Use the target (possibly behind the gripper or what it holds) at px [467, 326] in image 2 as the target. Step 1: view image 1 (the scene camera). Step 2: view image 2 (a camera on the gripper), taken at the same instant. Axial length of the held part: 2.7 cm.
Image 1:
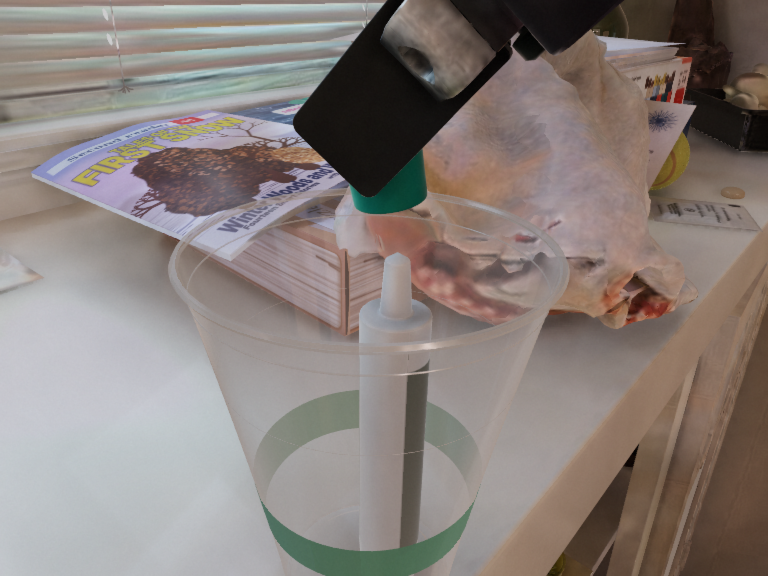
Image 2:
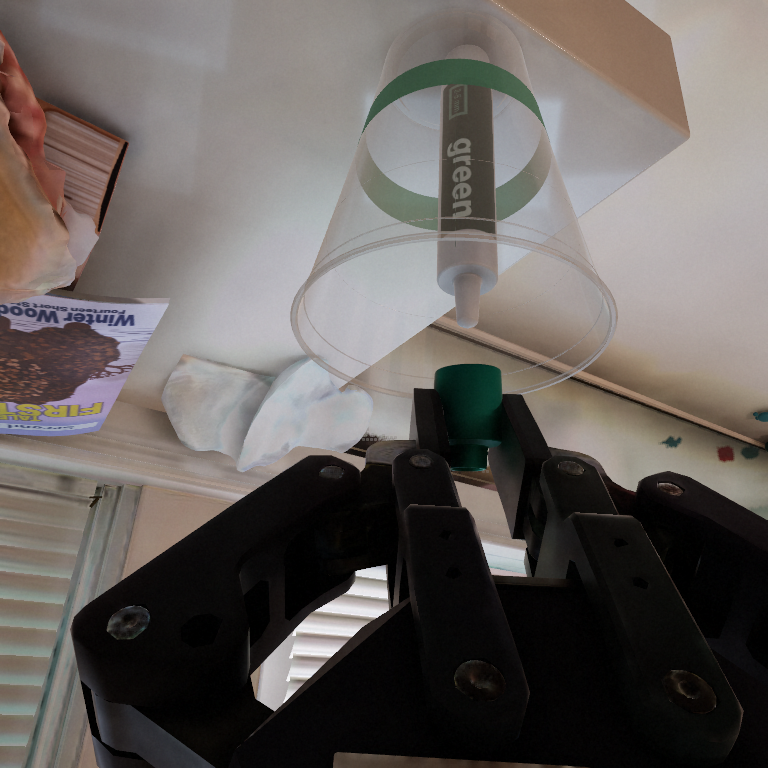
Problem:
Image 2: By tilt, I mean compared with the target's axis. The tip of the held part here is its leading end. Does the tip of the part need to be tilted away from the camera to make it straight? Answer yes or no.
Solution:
yes
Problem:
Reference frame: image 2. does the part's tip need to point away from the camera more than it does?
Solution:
yes
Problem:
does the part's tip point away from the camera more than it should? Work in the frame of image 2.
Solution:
no
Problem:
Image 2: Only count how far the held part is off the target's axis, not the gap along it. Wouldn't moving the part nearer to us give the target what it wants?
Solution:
Yes
